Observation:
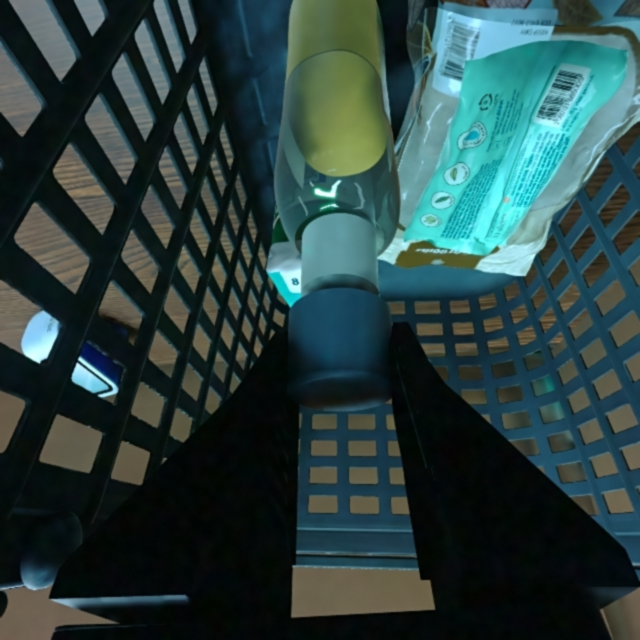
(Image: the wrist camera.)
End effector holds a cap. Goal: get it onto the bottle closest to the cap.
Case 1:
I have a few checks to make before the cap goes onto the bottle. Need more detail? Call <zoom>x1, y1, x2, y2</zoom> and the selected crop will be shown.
<zoom>220, 200, 430, 410</zoom>
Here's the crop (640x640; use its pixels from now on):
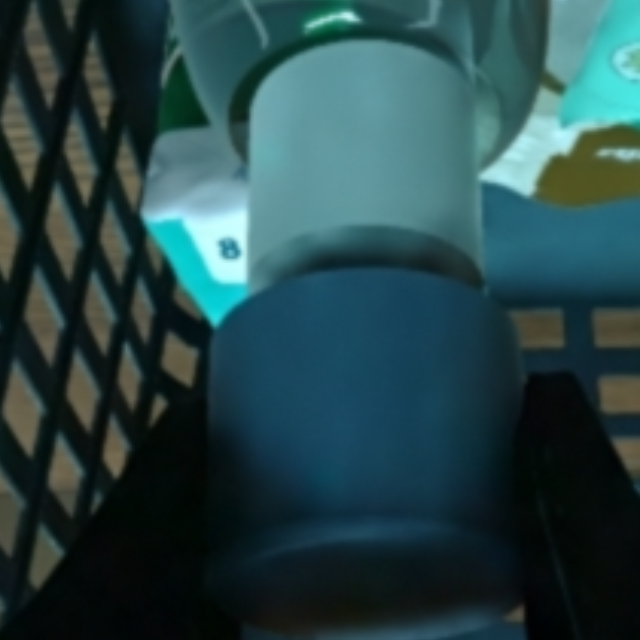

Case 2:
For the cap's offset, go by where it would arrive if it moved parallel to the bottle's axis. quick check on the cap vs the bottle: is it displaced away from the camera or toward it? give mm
toward the camera, 3.2 mm

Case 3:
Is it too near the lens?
Yes

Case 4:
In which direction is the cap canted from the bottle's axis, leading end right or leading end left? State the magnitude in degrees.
1 degree left

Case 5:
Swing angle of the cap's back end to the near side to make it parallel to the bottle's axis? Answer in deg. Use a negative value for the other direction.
-1

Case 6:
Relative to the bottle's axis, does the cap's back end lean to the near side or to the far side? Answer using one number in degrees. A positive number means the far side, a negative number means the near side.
-1

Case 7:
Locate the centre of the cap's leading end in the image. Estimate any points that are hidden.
(364, 355)

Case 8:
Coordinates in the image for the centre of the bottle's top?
(364, 301)

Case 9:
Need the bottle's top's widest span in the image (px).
241

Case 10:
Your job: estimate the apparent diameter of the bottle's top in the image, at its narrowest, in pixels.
127

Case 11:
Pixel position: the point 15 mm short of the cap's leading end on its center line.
(367, 487)

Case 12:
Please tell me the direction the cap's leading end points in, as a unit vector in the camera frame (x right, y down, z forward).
[0.00, -0.87, 0.50]

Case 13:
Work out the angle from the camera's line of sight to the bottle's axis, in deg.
58

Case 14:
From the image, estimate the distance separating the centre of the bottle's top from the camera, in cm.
13.2 cm

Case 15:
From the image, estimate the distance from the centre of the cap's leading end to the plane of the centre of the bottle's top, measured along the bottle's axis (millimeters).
8.6

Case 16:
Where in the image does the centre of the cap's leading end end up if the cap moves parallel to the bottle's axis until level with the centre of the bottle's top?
(364, 285)

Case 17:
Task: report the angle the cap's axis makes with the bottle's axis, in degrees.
2
